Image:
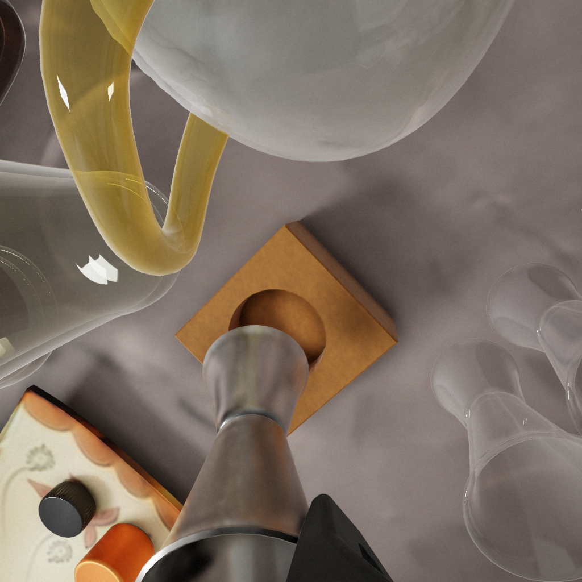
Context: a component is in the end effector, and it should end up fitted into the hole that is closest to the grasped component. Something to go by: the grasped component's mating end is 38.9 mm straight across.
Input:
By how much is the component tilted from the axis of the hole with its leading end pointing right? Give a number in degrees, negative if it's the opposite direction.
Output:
-10.7

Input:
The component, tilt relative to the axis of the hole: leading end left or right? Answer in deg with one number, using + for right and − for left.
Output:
-10.7

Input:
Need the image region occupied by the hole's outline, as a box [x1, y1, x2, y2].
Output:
[228, 289, 325, 385]

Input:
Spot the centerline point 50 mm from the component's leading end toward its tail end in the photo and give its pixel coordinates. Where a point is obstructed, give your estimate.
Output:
[249, 469]

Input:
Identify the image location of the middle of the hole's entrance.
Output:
[276, 338]

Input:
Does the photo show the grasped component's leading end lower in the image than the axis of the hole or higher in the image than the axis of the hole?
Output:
lower

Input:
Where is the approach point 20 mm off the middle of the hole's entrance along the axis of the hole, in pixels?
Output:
[266, 351]

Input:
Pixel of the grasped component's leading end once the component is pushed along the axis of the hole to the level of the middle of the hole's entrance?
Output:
[274, 344]

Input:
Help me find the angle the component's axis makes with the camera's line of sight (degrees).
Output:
32.1 degrees

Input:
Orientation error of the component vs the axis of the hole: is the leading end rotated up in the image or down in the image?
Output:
up

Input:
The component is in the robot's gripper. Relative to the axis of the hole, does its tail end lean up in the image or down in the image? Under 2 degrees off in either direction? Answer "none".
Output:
down

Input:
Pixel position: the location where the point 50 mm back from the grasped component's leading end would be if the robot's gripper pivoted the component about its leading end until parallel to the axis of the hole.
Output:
[213, 434]

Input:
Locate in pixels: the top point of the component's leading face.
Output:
[254, 324]

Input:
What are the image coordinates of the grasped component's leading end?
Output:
[255, 371]

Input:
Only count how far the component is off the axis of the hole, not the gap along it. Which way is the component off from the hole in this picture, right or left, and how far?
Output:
Left, 0.9 mm

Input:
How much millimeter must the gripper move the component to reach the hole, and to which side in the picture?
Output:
0.9 mm to the right
